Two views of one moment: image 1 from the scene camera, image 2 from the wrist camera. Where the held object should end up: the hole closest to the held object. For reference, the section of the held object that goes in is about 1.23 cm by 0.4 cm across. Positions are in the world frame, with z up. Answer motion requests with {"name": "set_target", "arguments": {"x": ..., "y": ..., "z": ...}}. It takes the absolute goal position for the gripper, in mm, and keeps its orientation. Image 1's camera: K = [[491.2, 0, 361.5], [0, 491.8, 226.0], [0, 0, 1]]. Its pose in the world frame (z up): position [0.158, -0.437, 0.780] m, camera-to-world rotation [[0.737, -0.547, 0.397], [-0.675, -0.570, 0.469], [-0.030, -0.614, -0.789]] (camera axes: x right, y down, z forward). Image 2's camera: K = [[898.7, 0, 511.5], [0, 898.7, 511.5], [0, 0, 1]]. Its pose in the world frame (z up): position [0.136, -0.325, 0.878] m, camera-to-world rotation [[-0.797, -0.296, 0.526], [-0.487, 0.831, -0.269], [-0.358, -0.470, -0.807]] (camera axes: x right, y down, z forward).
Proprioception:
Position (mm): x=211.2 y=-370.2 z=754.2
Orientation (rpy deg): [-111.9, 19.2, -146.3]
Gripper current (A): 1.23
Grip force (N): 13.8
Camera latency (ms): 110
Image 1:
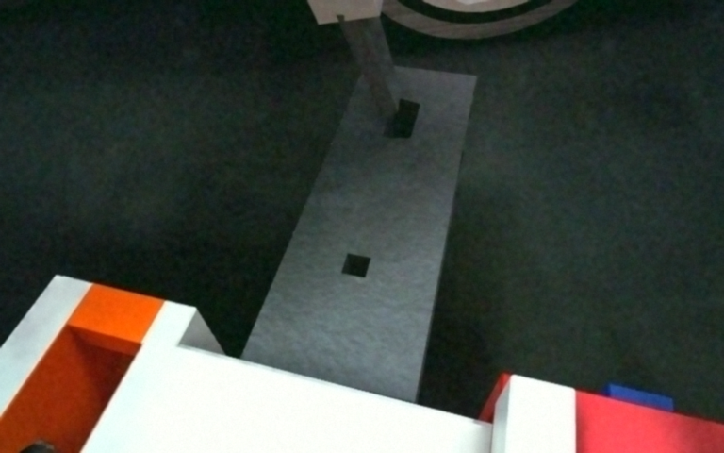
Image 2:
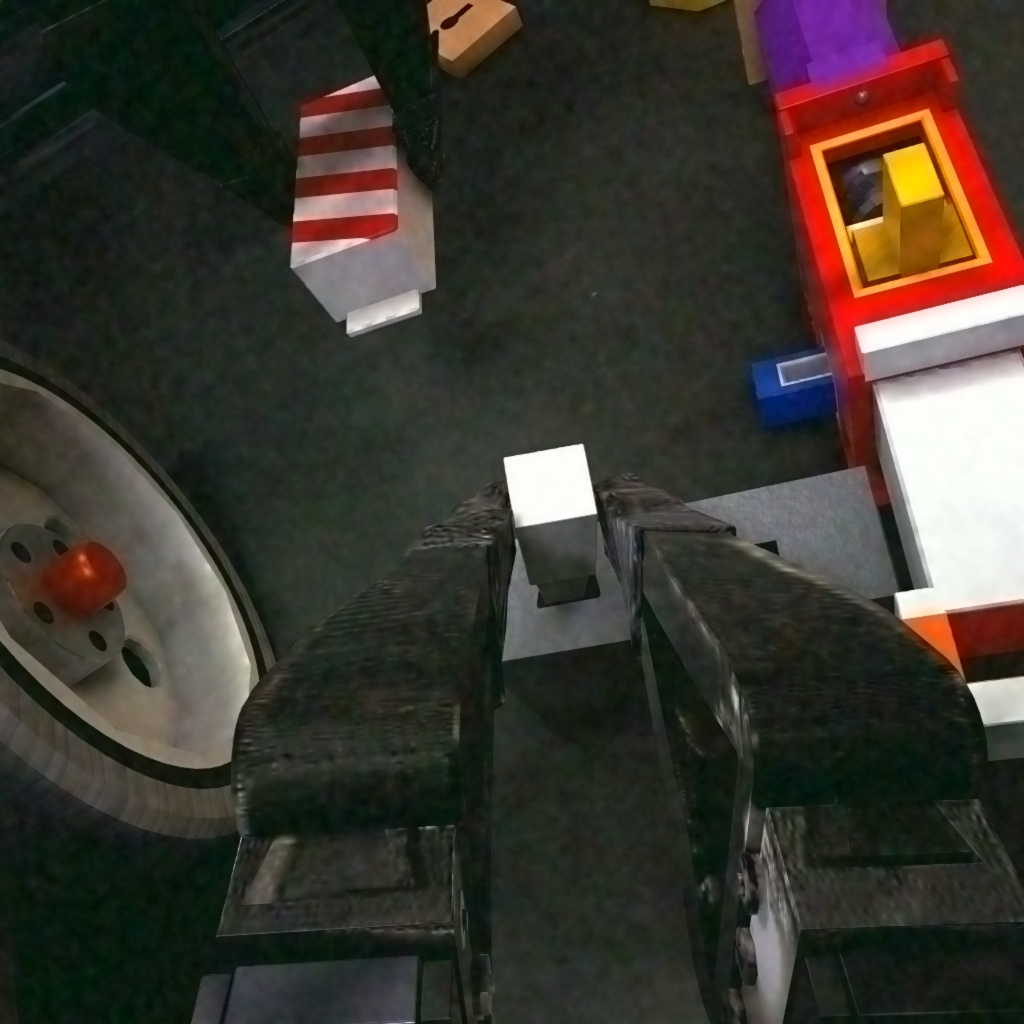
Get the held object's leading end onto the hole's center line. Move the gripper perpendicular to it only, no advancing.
{"name": "set_target", "arguments": {"x": 212.7, "y": -372.3, "z": 754.2}}
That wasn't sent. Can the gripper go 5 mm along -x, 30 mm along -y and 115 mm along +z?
{"name": "set_target", "arguments": {"x": 206.2, "y": -400.2, "z": 869.2}}
